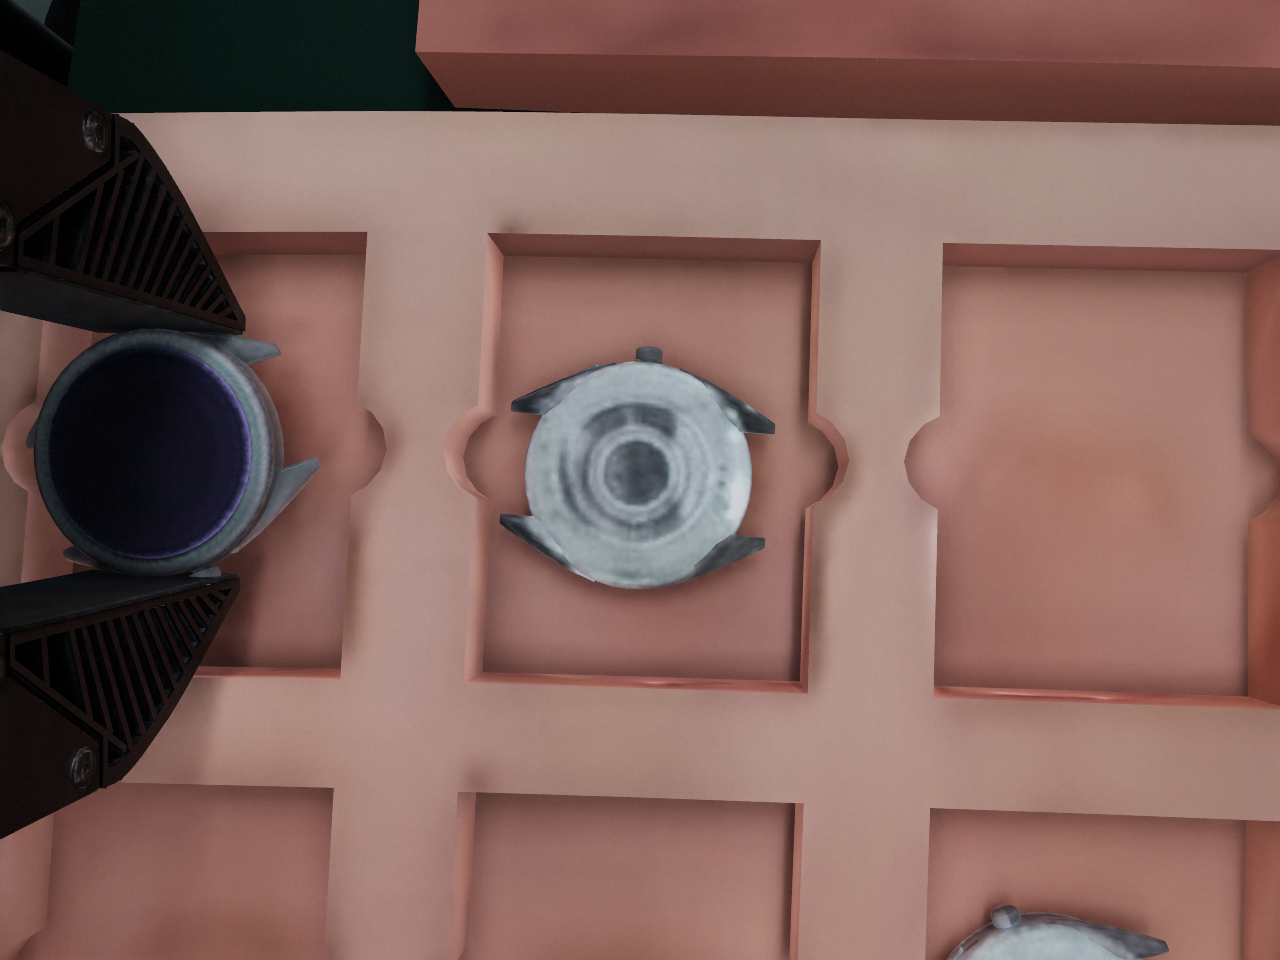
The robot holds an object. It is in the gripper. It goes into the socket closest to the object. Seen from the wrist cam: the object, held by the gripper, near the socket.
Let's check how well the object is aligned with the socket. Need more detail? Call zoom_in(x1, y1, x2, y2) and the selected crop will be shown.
zoom_in(0, 110, 790, 900)
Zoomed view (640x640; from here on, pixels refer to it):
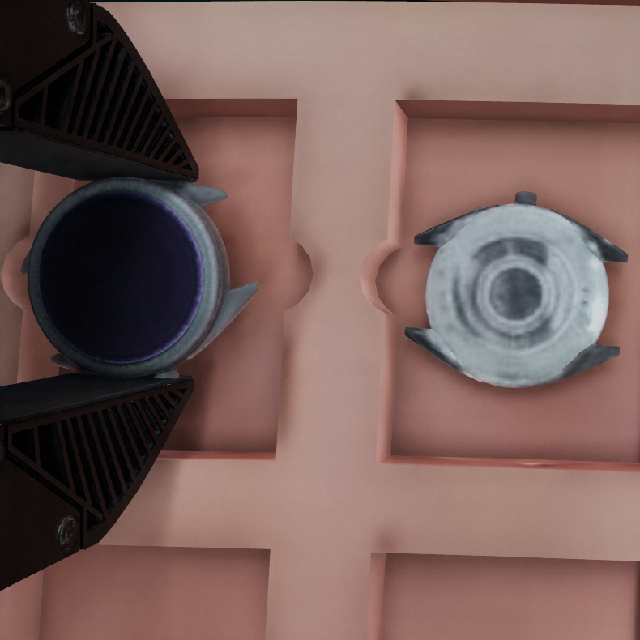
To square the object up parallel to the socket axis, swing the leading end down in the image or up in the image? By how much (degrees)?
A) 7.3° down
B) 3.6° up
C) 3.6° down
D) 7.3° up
C
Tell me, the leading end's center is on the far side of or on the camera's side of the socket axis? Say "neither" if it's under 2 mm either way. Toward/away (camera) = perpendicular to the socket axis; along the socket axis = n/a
neither
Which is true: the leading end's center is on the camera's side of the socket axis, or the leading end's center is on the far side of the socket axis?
Far side
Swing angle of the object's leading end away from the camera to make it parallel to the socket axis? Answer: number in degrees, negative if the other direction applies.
+0.8
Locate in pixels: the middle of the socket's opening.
[156, 277]
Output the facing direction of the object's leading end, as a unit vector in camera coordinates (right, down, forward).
[0.08, -0.01, 1.00]
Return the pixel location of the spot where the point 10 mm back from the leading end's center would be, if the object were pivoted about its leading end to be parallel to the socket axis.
[120, 274]
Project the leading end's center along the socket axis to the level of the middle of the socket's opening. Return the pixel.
[152, 279]
